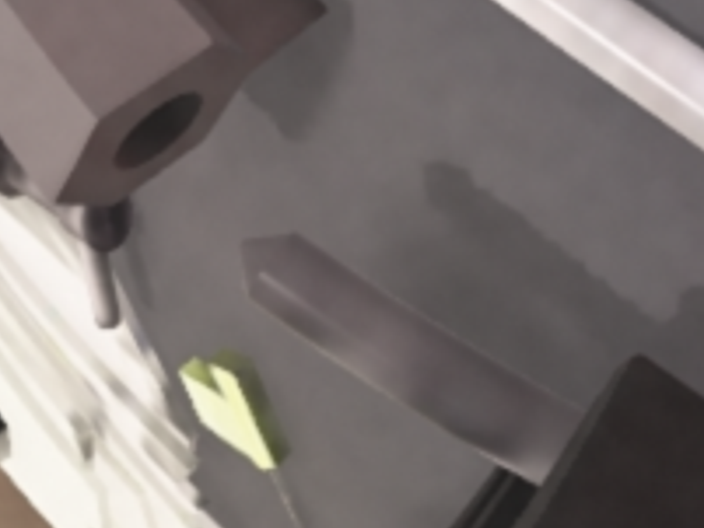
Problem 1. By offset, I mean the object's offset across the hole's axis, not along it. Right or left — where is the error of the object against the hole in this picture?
Left
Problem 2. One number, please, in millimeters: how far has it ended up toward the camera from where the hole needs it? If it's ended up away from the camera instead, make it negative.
+3 mm
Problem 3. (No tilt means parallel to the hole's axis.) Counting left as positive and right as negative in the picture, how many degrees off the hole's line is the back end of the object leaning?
-11.3°
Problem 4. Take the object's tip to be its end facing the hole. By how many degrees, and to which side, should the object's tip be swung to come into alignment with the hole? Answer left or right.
11.3 degrees, right
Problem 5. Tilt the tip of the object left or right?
Right
